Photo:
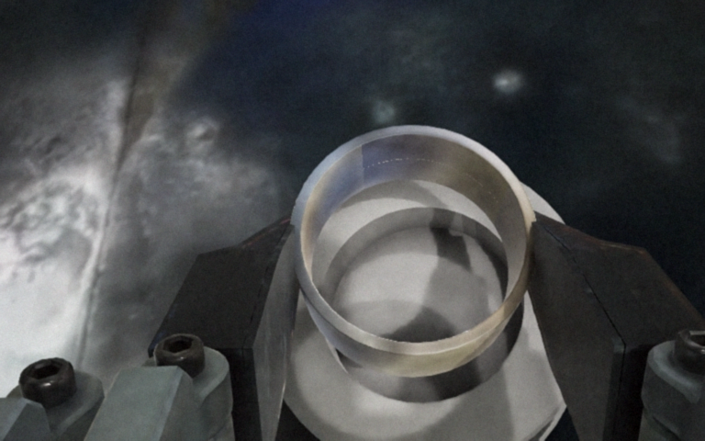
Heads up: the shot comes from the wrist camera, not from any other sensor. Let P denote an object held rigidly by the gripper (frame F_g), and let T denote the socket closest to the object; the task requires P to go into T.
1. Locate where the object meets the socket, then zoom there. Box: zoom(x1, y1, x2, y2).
zoom(220, 41, 620, 441)
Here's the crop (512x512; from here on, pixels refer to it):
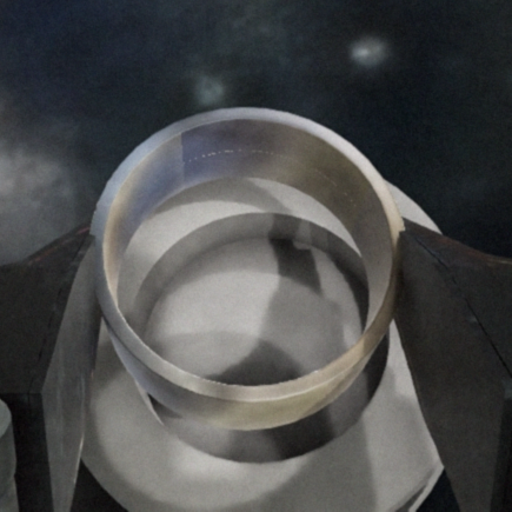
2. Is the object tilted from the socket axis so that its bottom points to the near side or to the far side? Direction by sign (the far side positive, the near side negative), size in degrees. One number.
4
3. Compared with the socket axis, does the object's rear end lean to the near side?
Yes
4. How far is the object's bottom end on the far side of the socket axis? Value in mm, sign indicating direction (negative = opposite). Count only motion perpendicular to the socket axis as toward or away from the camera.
0.5
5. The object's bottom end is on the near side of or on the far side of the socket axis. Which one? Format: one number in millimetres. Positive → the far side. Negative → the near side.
0.5
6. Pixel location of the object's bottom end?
(242, 290)
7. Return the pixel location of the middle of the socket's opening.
(255, 330)
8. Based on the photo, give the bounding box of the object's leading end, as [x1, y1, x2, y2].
[103, 166, 382, 430]
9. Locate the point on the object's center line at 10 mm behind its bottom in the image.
(244, 267)
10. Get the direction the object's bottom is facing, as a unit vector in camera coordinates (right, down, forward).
[0.04, 0.39, 0.92]
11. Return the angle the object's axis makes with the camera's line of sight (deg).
19
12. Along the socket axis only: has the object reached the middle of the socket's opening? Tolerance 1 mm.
No
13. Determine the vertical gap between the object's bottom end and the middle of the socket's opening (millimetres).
18.3
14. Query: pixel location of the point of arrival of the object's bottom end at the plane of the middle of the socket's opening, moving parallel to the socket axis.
(254, 327)
